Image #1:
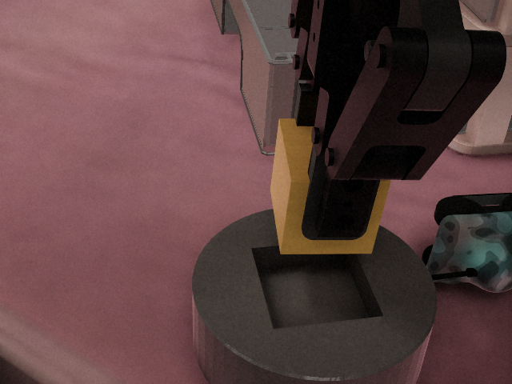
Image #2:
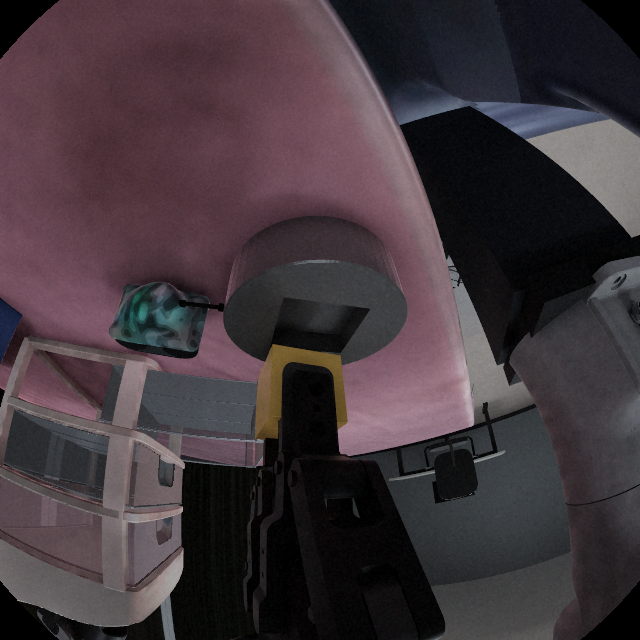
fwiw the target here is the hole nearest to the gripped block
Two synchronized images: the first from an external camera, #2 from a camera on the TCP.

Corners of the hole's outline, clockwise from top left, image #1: (251, 248), (349, 238), (383, 316), (273, 328)
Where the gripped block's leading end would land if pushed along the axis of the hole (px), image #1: (315, 243)

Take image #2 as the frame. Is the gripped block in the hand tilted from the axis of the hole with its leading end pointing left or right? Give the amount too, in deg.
0 degrees
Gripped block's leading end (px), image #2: (296, 368)
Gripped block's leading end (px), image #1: (318, 220)
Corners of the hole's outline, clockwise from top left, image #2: (283, 297), (370, 308), (340, 353), (270, 346)
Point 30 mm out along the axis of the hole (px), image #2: (320, 390)

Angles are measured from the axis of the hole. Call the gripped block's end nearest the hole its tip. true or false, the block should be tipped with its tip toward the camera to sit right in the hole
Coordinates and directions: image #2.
true

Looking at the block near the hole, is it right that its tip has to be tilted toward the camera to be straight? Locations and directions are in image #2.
Yes
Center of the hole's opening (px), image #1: (314, 280)

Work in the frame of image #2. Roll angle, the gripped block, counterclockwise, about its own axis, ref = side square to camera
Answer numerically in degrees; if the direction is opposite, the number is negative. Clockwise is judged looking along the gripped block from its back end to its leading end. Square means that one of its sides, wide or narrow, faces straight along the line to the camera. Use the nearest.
-18
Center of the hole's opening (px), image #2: (316, 329)
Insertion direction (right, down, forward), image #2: [-0.06, -0.81, 0.58]

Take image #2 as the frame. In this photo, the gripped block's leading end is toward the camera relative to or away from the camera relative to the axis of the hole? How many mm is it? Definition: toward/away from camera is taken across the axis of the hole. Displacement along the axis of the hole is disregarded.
Away, 17.0 mm

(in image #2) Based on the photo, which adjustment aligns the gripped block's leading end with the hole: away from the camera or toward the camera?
Toward
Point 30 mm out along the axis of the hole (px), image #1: (322, 214)

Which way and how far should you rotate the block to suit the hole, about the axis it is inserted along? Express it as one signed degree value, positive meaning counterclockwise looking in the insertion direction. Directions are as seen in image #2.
+6°

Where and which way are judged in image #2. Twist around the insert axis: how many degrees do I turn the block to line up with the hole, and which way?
6°, counterclockwise
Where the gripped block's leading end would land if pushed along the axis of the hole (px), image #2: (296, 348)

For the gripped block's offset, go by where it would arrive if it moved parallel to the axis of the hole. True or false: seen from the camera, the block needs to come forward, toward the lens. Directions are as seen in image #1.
True

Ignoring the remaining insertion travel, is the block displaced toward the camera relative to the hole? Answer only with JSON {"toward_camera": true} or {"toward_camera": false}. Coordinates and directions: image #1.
{"toward_camera": false}
